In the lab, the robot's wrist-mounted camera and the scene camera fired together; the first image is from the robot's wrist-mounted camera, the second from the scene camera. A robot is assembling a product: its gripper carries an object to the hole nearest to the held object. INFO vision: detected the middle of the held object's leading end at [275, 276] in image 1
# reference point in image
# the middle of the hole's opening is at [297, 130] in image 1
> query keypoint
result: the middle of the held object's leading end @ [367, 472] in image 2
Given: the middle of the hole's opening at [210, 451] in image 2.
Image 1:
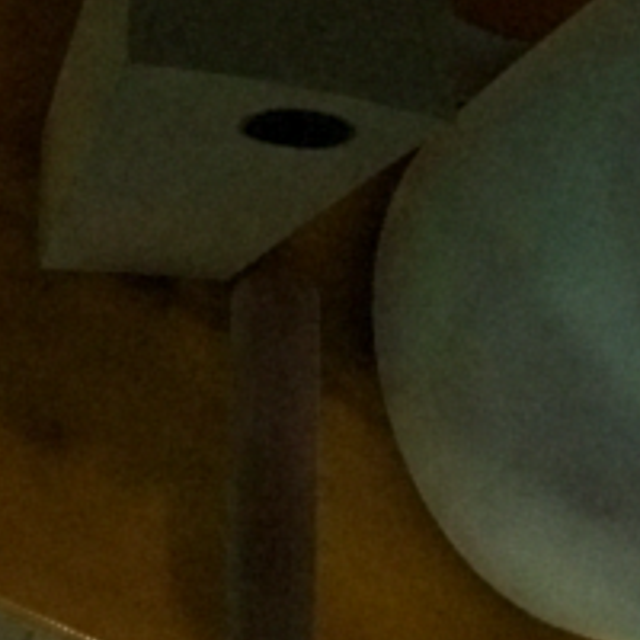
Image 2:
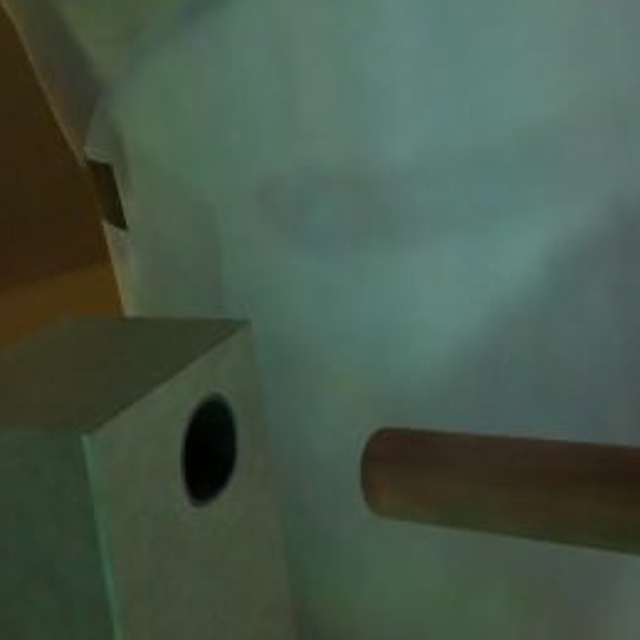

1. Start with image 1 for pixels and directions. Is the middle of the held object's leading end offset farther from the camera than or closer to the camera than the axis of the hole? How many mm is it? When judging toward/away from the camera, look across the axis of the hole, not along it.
2.4 mm closer
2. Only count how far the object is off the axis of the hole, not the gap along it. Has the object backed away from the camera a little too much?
No
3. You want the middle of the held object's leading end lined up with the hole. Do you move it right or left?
right
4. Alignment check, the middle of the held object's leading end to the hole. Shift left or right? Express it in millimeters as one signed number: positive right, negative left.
2.9
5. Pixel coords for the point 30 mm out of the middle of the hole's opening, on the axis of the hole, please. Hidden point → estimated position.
[297, 323]
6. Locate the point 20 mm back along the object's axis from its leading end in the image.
[276, 418]
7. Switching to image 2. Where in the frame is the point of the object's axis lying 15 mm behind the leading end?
[495, 484]
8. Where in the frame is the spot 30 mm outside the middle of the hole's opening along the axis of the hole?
[427, 474]
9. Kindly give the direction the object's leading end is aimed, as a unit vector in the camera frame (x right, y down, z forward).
[-0.83, 0.08, 0.55]
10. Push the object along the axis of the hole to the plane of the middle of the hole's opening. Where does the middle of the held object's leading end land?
[196, 453]
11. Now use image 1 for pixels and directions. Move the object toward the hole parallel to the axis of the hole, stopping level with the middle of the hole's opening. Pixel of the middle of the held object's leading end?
[275, 123]
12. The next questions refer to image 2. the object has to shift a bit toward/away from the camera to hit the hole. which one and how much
away, 3.8 mm
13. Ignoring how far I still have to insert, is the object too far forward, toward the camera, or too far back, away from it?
It's too far forward.
